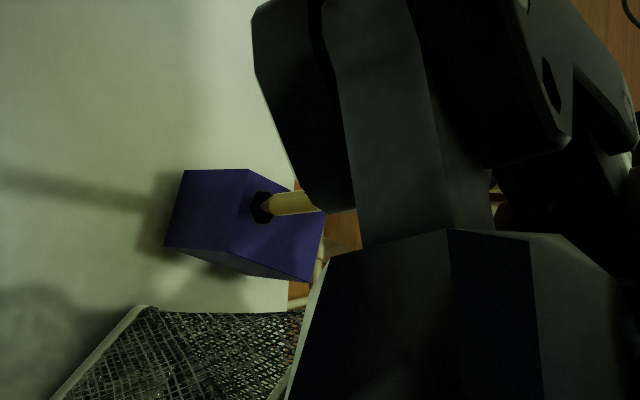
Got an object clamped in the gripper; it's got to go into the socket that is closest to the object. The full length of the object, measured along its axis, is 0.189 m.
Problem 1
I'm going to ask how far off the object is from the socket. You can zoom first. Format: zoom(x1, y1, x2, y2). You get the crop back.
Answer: zoom(220, 150, 330, 260)
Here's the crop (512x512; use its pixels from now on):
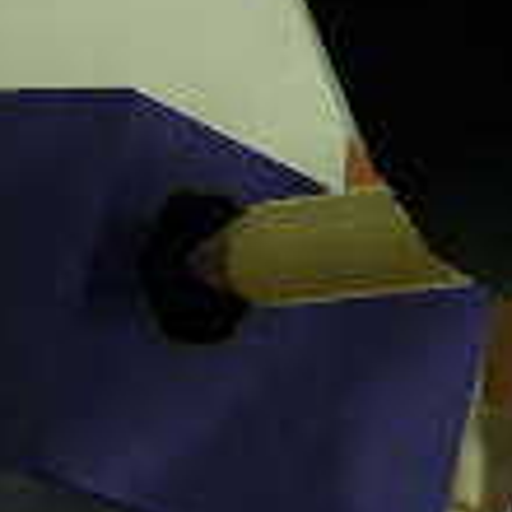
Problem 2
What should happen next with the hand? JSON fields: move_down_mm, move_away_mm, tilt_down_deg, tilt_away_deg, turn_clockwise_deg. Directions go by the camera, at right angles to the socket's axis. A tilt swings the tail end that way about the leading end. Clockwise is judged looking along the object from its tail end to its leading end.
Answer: {"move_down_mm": 0.1, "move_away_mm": 2.9, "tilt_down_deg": 5, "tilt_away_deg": 8, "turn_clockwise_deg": 0}
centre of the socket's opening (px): x=200, y=268
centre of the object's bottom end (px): x=181, y=266
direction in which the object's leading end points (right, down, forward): [-0.65, 0.08, 0.75]
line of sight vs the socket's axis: 43.7°
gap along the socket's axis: 0.09 cm
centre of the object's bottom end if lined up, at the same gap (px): x=208, y=268
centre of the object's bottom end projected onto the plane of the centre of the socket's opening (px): x=173, y=266
